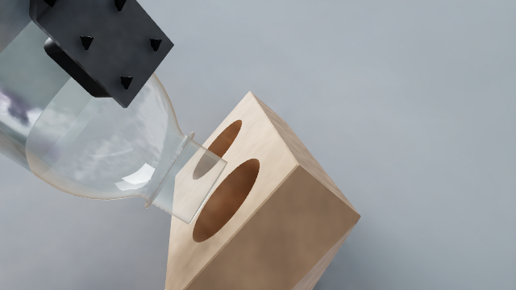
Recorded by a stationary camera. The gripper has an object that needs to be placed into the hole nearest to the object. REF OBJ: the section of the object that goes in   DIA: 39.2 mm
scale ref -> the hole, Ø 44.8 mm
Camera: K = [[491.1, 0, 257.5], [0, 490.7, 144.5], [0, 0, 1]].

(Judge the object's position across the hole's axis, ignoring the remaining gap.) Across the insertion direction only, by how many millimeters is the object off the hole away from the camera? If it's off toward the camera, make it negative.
+7 mm

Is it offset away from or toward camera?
Away

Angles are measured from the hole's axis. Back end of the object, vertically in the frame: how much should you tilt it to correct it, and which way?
6°, up

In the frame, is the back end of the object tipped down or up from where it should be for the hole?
down

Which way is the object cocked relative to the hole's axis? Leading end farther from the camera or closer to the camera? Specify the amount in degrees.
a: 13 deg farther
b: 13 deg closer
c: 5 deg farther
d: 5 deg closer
b

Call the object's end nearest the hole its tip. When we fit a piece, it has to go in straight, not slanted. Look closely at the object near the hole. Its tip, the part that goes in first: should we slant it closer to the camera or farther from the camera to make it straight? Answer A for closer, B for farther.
B
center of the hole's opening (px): (225, 198)
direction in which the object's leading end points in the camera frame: [0.85, 0.53, 0.07]
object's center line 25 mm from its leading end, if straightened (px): (164, 159)
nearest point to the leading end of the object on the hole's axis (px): (215, 191)
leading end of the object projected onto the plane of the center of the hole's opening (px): (218, 200)
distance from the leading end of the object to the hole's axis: 8 mm
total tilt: 14 deg
